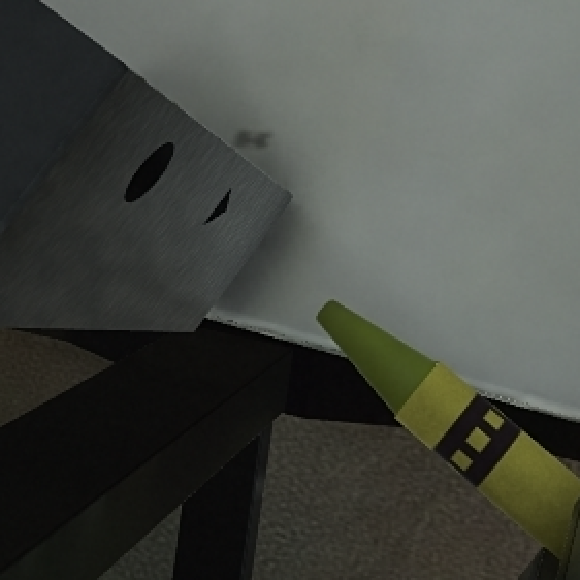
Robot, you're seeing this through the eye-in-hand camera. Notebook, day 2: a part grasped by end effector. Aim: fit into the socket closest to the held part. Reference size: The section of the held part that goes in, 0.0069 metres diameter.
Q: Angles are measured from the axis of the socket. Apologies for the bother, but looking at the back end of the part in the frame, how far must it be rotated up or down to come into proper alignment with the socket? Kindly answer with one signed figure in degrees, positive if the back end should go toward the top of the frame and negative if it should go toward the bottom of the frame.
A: +3°
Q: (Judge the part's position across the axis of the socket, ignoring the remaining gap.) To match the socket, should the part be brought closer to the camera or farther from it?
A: Closer
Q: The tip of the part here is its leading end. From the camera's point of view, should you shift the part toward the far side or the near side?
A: The near side
